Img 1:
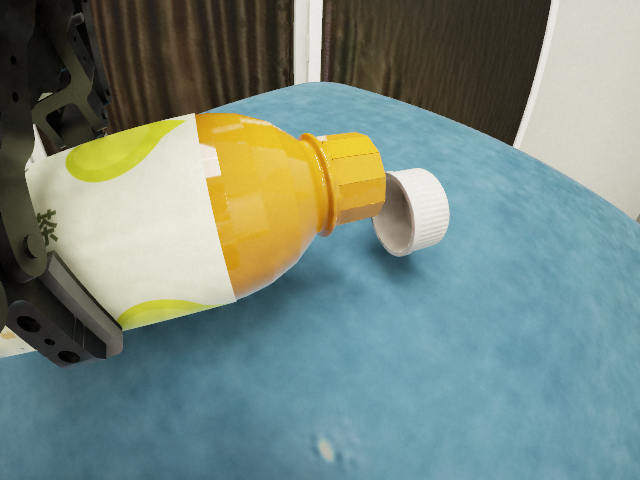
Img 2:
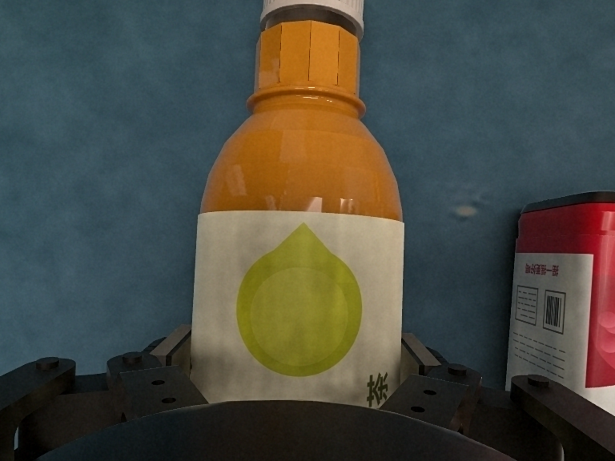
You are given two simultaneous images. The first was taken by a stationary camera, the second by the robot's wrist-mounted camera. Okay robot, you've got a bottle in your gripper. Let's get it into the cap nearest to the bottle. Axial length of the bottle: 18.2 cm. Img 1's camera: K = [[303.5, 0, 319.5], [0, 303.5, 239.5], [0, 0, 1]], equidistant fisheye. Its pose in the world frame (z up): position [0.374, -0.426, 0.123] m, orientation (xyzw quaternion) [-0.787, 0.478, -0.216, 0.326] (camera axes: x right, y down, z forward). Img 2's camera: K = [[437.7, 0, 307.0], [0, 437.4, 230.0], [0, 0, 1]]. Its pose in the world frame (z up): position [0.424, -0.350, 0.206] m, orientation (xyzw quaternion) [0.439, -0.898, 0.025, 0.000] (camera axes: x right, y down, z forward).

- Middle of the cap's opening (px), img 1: (389,215)
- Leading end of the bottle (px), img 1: (361,175)
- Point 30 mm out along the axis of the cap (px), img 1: (331,228)
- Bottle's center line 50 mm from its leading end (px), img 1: (238,201)
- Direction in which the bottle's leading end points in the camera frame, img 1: [0.92, -0.24, 0.31]
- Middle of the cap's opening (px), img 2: (311,33)
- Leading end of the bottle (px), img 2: (308,48)
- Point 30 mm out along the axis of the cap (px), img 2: (306,106)
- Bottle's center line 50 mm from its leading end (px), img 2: (302,193)
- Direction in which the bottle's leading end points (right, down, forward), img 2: [0.04, -1.00, 0.06]
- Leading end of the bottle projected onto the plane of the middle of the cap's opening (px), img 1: (398,169)

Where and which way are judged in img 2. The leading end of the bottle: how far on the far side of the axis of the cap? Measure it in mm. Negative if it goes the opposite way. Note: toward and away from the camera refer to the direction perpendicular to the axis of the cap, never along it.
-25

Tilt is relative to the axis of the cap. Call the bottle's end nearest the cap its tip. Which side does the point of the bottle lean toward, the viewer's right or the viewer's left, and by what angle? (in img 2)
The viewer's left, 2°

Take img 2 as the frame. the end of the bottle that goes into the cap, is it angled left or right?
left

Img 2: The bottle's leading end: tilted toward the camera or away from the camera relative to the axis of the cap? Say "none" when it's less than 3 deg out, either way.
none

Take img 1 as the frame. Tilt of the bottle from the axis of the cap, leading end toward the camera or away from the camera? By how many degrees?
Away, 2 deg

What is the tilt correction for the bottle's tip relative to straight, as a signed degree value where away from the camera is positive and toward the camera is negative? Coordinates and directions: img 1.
-2°
